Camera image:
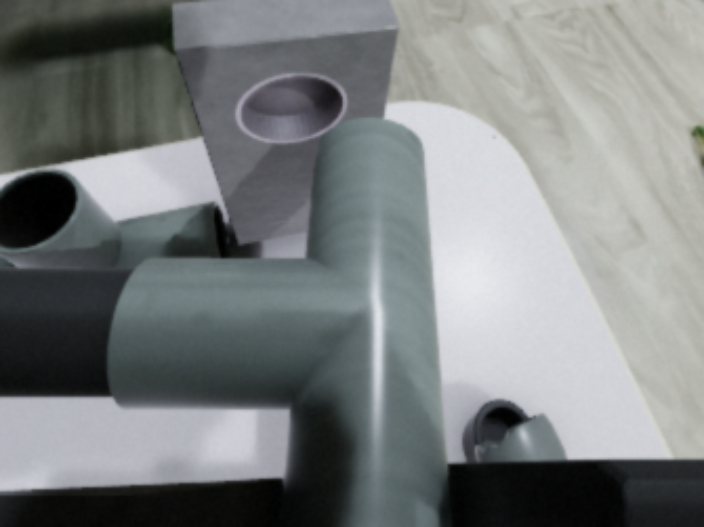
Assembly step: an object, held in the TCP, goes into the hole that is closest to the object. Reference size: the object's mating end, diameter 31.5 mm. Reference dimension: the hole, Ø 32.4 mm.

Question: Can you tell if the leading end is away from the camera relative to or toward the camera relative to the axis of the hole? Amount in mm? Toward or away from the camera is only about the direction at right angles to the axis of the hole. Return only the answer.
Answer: 2.4 mm toward
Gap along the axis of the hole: 23.4 mm
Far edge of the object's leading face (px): [373, 181]
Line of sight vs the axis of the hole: 52°
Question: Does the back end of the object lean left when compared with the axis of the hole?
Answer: Yes
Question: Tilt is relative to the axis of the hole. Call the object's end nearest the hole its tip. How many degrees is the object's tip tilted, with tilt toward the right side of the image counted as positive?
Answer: 14°
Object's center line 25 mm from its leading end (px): [369, 228]
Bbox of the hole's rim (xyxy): [240, 76, 342, 140]
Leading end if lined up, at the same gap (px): [305, 172]
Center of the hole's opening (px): [293, 110]
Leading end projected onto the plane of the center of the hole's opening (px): [352, 91]
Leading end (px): [370, 151]
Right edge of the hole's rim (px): [342, 99]
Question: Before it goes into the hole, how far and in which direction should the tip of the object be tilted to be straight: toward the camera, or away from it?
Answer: 6° toward the camera
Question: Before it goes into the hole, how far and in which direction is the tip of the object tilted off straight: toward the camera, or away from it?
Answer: 6° away from the camera
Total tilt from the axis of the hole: 15°
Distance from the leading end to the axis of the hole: 19.9 mm
